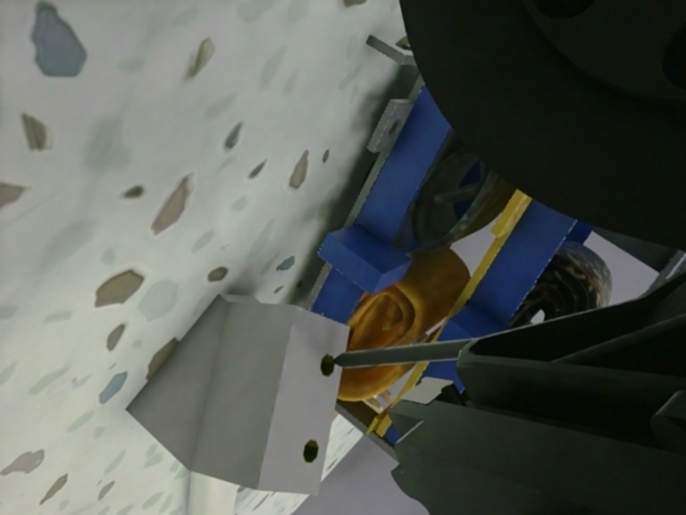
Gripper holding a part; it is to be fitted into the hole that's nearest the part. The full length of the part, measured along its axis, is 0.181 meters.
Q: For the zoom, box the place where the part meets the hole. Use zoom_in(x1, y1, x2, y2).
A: zoom_in(310, 310, 410, 410)
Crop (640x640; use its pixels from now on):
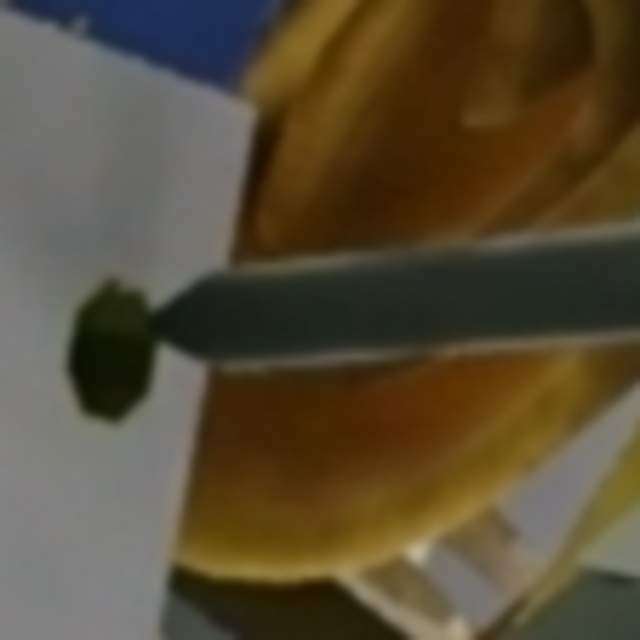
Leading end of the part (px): (157, 325)
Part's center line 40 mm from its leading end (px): (549, 288)
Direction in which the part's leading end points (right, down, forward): [-0.58, 0.17, 0.79]
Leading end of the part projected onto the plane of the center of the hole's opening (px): (114, 320)
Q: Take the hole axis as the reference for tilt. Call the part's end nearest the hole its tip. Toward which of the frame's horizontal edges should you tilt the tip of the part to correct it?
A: Toward the top edge
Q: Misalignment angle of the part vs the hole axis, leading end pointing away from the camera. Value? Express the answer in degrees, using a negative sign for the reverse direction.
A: 16
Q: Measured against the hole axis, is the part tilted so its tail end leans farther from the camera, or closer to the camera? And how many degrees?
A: Closer, 16°
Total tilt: 17°
